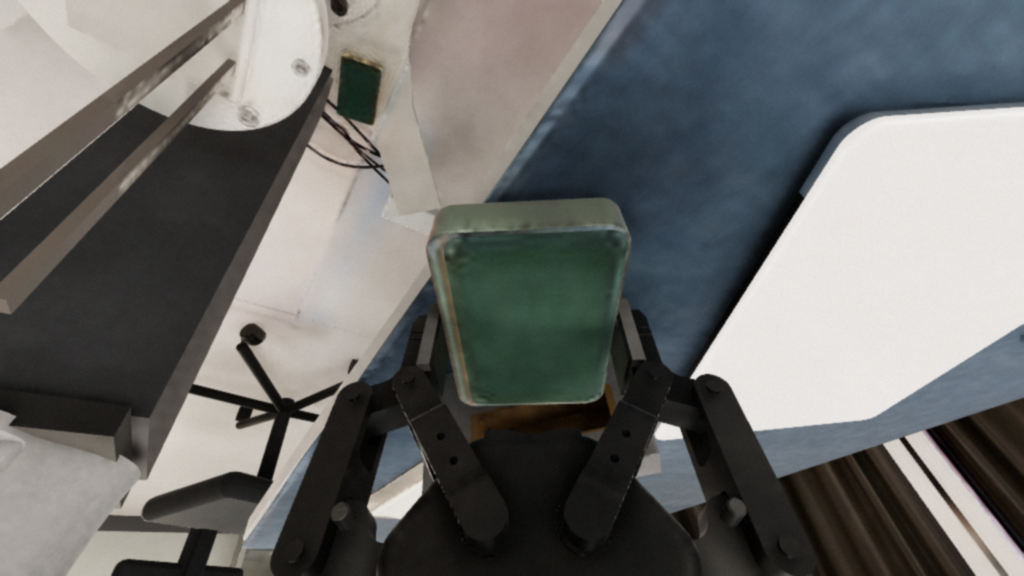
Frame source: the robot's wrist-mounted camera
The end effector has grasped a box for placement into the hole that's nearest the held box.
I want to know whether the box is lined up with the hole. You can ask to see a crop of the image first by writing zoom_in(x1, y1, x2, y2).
zoom_in(280, 160, 680, 560)
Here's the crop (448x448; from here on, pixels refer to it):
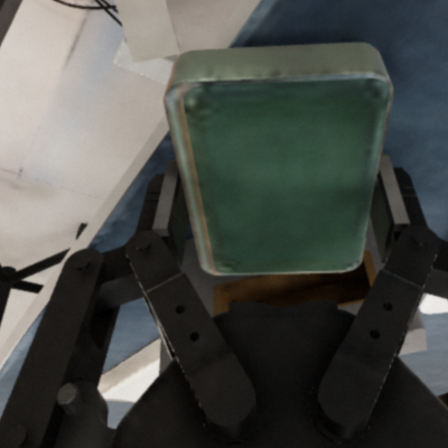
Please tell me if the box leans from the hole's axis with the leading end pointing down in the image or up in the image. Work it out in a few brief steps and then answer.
Leading end at (280, 256)
50 mm back along its center line: (278, 186)
If it were straight, that would be at (247, 204)
The difference has a component of 15.7 px up in the image
At about 2.07 px/mm, that's 15.7 / 2.07 = 7.6 mm
Its tail end leans asin(7.6 / 50) = 9° that way, so its leading end points down in the image
So: down
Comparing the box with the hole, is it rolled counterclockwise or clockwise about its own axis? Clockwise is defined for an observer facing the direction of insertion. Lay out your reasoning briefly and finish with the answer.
Across its leading end, its midline runs from (213, 258) to (348, 255)
Matched to the hole, that would run from (212, 262) to (347, 251)
So it's rolled about 4° clockwise
So: clockwise
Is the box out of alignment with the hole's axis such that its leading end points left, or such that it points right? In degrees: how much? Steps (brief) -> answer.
Leading end at (280, 256)
50 mm back along its center line: (278, 186)
If it were straight, that would be at (247, 204)
The difference has a component of 30.4 px right
At about 2.39 px/mm, that's 30.4 / 2.39 = 12.7 mm
Its tail end leans asin(12.7 / 50) = 15° that way, so its leading end points left
So: left, 15°
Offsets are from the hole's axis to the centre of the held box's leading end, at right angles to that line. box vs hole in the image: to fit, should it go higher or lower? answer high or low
low
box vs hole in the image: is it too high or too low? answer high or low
high
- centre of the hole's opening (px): (292, 291)
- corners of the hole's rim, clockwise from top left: (220, 286), (362, 254), (373, 297), (221, 328)
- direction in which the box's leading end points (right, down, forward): [0.04, 0.75, 0.66]
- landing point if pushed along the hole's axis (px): (290, 272)
